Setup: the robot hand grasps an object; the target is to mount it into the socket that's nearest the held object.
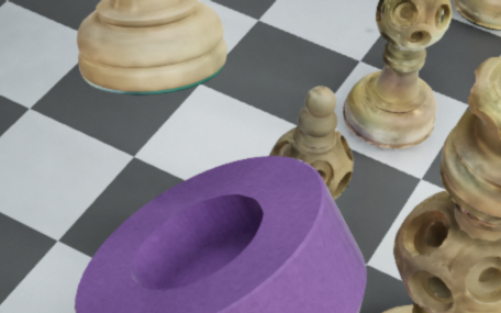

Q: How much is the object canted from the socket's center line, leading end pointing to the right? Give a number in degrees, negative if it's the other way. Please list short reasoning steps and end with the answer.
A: Leading end at (154, 68)
10 mm back along its center line: (148, 19)
If it were straight, that would be at (129, 25)
The difference has a component of 19.0 px to the right
At about 5.17 px/mm, that's 19.0 / 5.17 = 3.7 mm
Its back end leans asin(3.7 / 10) = 22° that way, so its leading end points to the left
=> -22

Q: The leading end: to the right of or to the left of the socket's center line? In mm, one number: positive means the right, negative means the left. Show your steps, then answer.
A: Leading end at (154, 68), socket at (195, 240)
Gap along the axis ≈ 36.9 mm
Pushed straight in, it lands at (237, 210)
Its miss has a component of 51.2 px to the right
Scale that way ≈ 4.69 px/mm
Offset = 51.2 / 4.69 = 10.9 mm
=> 10.9

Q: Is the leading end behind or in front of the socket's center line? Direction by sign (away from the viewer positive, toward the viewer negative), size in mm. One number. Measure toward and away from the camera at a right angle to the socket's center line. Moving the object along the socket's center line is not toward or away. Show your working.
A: Leading end at (154, 68), socket at (195, 240)
Gap along the axis ≈ 36.9 mm
Pushed straight in, it lands at (237, 210)
Its miss has a component of 4.4 px away from the viewer
Scale that way ≈ 2.19 px/mm
Offset = 4.4 / 2.19 = 2.0 mm
=> 2.0

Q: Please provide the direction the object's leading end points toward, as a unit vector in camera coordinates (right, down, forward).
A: [0.08, 0.87, 0.49]
